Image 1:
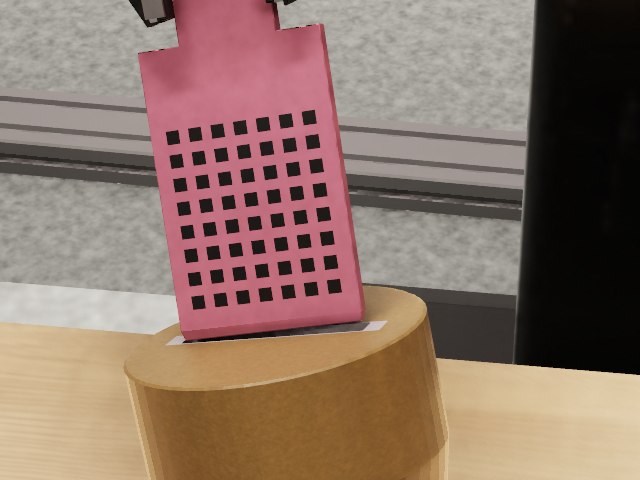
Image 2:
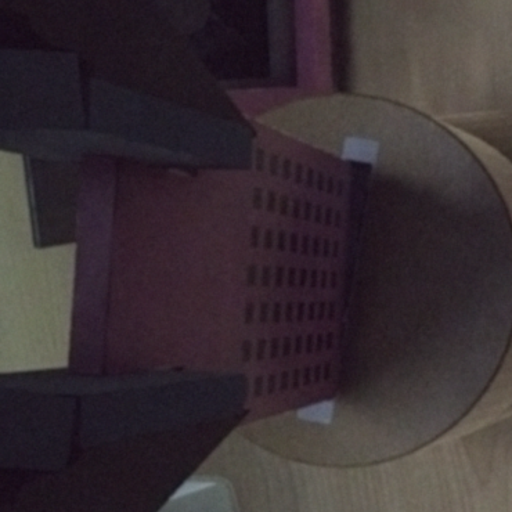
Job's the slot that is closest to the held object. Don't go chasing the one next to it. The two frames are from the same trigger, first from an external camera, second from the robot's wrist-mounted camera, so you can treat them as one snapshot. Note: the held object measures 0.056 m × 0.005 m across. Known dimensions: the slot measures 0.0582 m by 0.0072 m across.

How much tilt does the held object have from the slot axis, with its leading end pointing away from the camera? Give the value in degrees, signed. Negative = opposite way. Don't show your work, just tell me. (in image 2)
10
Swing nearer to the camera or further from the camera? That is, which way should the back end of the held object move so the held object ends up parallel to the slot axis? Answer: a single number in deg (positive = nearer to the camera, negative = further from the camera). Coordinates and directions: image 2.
-10
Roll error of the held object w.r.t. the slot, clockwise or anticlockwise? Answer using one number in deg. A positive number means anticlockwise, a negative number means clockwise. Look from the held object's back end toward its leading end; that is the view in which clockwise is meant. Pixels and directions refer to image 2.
6
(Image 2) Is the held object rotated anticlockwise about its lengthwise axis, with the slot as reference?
Yes
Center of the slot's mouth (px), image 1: (274, 333)
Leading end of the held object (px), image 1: (273, 330)
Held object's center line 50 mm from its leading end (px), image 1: (248, 161)
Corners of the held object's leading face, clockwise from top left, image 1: (184, 341), (189, 338), (364, 319), (361, 321)
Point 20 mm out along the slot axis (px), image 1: (261, 268)
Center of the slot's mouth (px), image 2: (337, 280)
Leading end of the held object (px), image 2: (336, 280)
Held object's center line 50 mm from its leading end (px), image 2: (258, 275)
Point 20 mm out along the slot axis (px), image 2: (295, 278)
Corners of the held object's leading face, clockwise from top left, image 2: (335, 165), (353, 166), (337, 394), (319, 393)
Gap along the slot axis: 1 mm
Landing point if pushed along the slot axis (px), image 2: (338, 280)
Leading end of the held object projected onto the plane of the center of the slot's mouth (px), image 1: (274, 333)
